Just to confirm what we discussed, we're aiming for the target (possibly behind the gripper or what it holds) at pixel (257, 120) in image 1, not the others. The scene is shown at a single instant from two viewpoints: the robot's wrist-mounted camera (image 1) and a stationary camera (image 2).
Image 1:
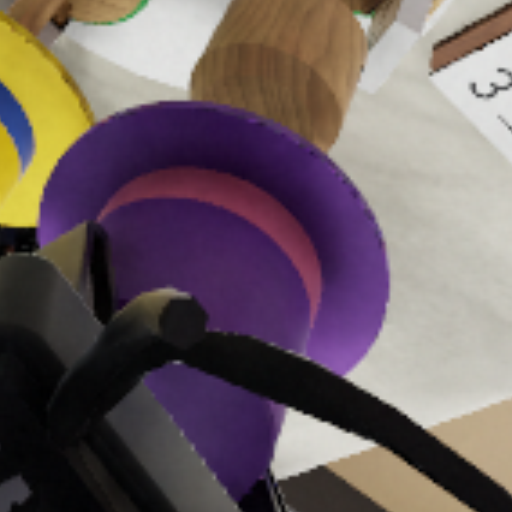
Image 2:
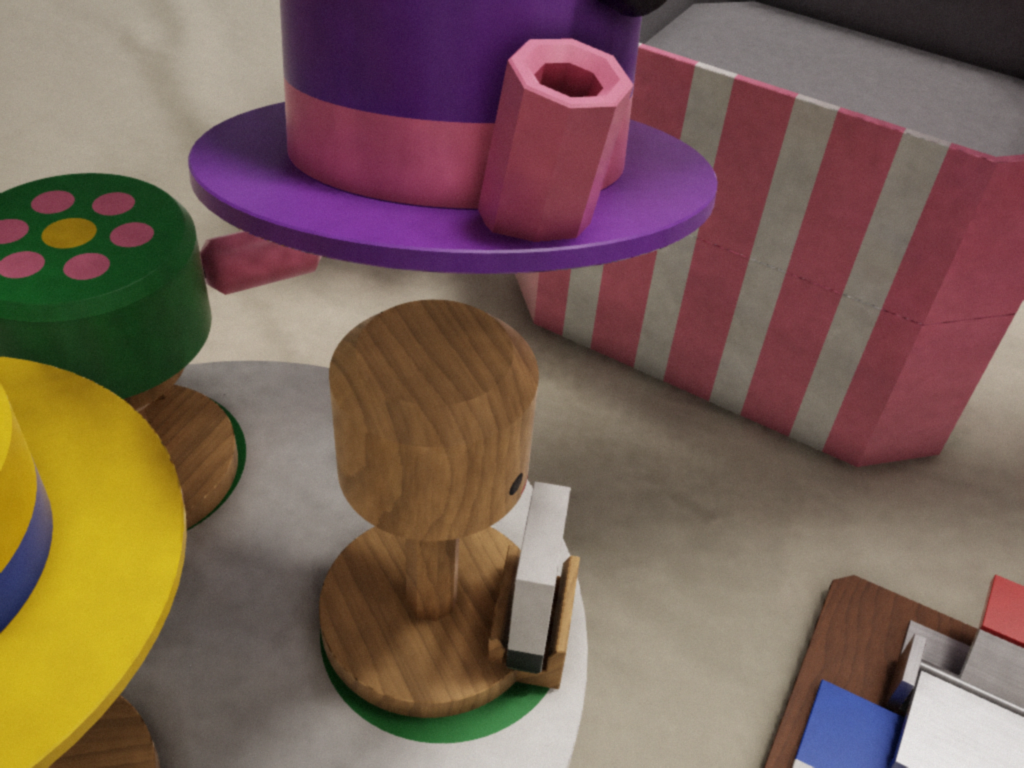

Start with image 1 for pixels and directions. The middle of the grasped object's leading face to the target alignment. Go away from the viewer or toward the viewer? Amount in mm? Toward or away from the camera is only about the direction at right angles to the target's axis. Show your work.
Image 1: leading end at (209, 259), target at (257, 120)
Image 2: leading end at (457, 172), target at (435, 349)
Let g be the gap along the axis, d the offset away from image 1's camera, and s the offset to the right in image 1
s ≈ 3.2 mm
In image 1 it looks 30.7 mm out along the axis: 0.73 g + 0.69 d - 0.01 s = 30.7
In image 2 it looks 26.4 mm out along the axis: 0.74 g - 0.67 d - 0.05 s = 26.4
Solving: g = 38.9 mm, d = 3.4 mm
So: 3.4 mm toward

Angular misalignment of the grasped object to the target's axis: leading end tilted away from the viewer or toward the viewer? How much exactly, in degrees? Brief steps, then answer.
If it were straight, the grasped object would be seen about 54° from end-on
It's seen about 40° from end-on
Its back end leans 54 - 40 = 14° toward the viewer, so its leading end points away from the viewer
So: 14 deg away
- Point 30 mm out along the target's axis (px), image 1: (214, 212)
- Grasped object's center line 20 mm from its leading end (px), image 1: (181, 319)
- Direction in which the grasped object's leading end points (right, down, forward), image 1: [0.27, -0.46, 0.85]
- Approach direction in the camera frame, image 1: [0.34, -0.64, 0.69]
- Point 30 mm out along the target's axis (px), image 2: (436, 208)
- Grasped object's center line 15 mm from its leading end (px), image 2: (460, 69)
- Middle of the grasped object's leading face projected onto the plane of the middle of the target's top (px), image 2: (451, 363)
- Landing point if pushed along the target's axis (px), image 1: (265, 135)
